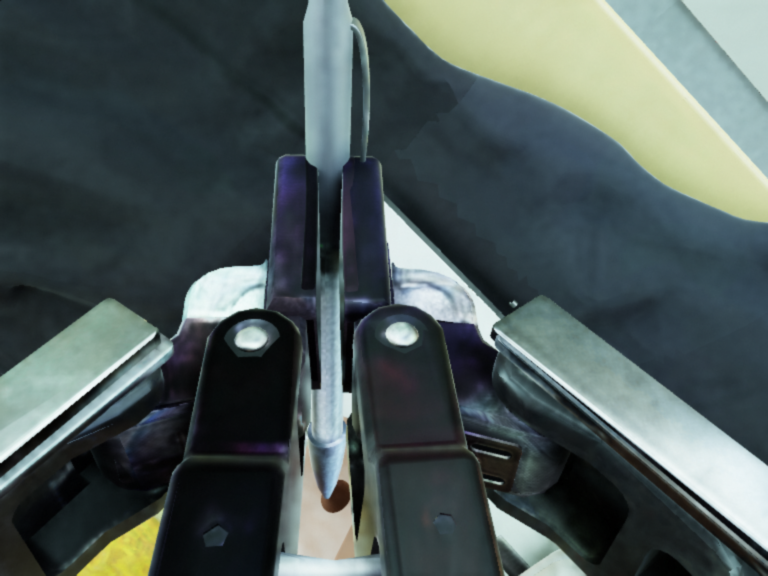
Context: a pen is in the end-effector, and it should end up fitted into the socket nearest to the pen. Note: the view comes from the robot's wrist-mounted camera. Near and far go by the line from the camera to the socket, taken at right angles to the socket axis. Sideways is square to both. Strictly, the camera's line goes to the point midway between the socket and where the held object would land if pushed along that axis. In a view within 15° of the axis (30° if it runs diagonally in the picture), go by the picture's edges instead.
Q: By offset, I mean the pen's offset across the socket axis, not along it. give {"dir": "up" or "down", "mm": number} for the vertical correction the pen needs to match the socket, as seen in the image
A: {"dir": "up", "mm": 1.5}

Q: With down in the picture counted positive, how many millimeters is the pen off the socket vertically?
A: 1.5 mm

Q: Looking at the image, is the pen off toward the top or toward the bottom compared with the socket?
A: It's off toward the bottom of the image.

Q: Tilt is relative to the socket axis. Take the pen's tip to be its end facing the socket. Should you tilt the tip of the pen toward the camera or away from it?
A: toward

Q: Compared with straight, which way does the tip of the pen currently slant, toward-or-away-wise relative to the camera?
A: Away from the camera

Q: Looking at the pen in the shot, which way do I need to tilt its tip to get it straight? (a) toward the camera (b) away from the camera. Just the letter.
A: a

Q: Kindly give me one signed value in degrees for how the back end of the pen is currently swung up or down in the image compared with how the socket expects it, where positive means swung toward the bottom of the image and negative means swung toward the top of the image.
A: -24°

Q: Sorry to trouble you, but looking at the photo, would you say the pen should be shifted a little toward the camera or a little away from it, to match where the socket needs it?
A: toward

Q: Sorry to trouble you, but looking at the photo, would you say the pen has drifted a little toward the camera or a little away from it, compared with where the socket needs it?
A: away
